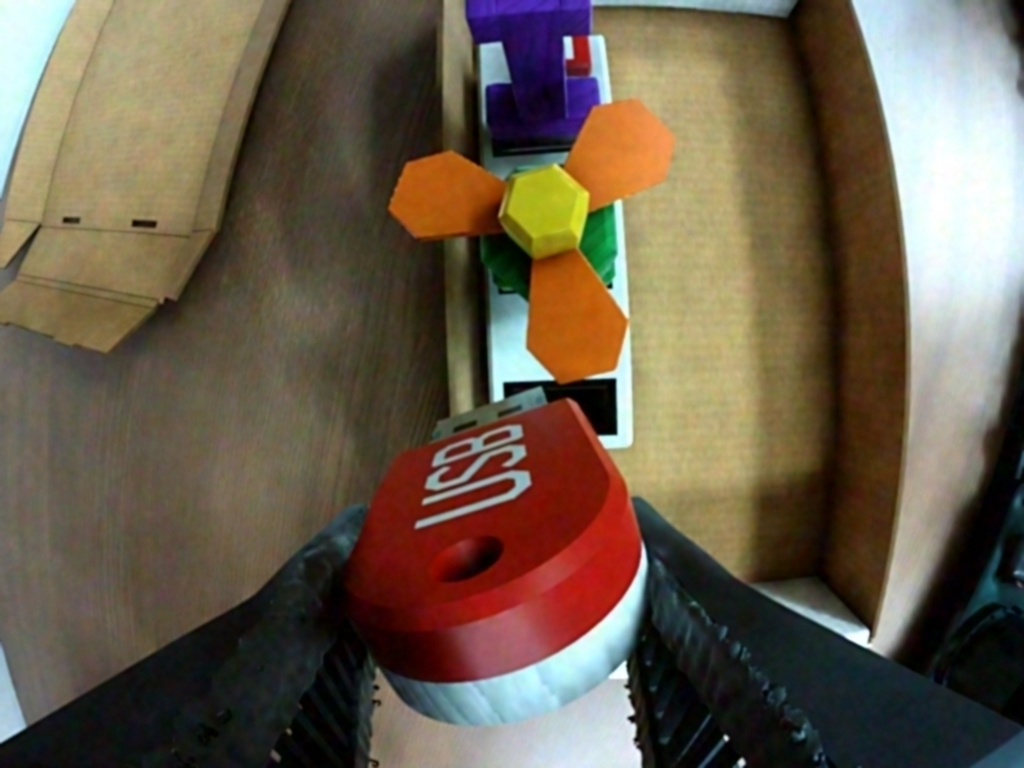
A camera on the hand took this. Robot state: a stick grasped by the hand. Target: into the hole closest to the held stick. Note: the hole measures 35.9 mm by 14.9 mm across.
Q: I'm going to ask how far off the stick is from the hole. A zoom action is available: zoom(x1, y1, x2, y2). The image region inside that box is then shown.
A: zoom(110, 218, 660, 768)
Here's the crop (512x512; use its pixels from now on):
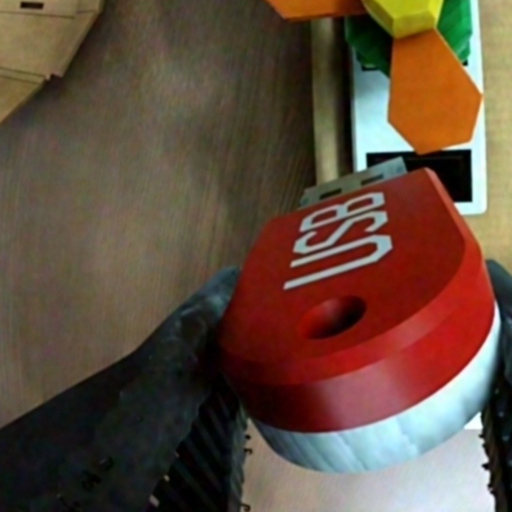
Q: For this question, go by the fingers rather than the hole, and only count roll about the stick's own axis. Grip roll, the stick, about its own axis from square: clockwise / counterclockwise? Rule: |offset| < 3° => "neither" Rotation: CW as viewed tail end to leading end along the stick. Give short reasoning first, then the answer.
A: Across its leading end, its midline runs from (311, 205) to (406, 173)
Square in the fingers, that would run from (308, 191) to (408, 188)
So it's rolled about 18° counterclockwise
Answer: counterclockwise
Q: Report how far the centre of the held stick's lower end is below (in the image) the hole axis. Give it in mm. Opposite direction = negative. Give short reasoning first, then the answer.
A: Leading end at (358, 189), hole at (419, 177)
Gap along the axis ≈ 36.2 mm
Pushed straight in, it lands at (371, 176)
Its miss has a component of 0.7 px up in the image
Scale that way ≈ 2.45 px/mm
Offset = 0.7 / 2.45 = 0.3 mm
Answer: -0.3
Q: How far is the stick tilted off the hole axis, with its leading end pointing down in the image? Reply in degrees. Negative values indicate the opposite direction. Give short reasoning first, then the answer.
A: Leading end at (358, 189)
50 mm back along its center line: (358, 249)
If it were straight, that would be at (326, 222)
The difference has a component of 27.0 px down in the image
At about 4.16 px/mm, that's 27.0 / 4.16 = 6.5 mm
Its tail end leans asin(6.5 / 50) = 7° that way, so its leading end points up in the image
Answer: -7
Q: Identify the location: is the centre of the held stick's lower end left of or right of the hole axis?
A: left
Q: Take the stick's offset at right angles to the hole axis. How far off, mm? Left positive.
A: 19.4 mm
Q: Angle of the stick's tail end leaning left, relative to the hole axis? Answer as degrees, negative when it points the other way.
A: -8
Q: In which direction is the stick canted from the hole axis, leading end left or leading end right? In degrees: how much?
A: 8° left
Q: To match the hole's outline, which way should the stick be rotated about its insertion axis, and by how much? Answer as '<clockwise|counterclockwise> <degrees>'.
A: clockwise 16
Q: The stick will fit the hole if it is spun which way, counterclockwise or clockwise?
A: clockwise
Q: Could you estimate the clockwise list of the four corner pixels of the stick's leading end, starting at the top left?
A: (305, 188), (400, 155), (412, 190), (318, 222)
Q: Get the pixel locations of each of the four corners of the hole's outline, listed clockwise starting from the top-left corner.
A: (370, 157), (467, 153), (468, 198), (372, 200)
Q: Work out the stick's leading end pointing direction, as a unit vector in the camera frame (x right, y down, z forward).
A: [-0.03, -0.21, 0.98]
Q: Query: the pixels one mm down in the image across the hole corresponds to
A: 2.5
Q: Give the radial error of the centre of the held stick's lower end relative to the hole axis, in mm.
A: 19.4
